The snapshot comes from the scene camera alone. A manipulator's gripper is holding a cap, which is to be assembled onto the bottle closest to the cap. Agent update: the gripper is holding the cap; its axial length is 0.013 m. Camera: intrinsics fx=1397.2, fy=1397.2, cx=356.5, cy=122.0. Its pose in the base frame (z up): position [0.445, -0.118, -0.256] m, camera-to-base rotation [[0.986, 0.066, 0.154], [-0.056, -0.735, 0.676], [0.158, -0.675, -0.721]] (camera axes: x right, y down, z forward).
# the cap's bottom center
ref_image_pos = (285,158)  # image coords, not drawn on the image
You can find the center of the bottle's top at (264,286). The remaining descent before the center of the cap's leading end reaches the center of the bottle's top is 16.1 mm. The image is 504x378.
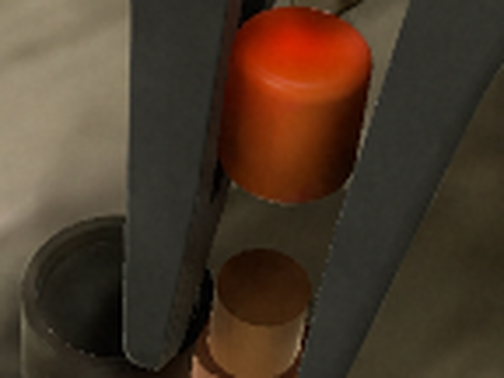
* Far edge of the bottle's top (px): (271,249)
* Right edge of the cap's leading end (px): (354,170)
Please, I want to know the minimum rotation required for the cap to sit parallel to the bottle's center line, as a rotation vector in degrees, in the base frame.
[4, 0, 0]
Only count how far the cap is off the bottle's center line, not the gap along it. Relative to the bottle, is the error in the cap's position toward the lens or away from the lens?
Away from the lens
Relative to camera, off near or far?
Far
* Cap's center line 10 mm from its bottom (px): (299,75)
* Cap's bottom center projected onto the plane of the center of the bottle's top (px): (265,267)
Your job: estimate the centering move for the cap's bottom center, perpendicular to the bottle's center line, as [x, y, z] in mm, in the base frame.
[-0.1, -2.4, 0.0]
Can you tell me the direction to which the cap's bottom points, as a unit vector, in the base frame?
[0.00, -0.06, -1.00]
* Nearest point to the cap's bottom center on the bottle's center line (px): (284,178)
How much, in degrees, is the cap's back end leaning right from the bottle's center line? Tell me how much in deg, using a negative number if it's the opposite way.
-1
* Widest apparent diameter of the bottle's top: 96 px
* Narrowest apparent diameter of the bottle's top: 77 px
